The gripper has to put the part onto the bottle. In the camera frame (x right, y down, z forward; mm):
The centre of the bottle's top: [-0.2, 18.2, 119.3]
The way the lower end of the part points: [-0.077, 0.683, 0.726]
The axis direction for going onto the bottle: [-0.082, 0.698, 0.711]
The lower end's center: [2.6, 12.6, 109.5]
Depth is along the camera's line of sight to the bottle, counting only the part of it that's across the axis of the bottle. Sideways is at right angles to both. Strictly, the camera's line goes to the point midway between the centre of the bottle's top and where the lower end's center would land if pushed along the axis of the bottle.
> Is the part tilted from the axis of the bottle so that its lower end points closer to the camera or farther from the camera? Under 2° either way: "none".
none
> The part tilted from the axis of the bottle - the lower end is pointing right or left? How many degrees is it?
0.2° right
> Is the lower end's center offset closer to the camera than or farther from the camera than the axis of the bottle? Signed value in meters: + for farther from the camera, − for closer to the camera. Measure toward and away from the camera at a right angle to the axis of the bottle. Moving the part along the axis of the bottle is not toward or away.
-0.0027
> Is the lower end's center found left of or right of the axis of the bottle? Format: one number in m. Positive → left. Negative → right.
-0.0022
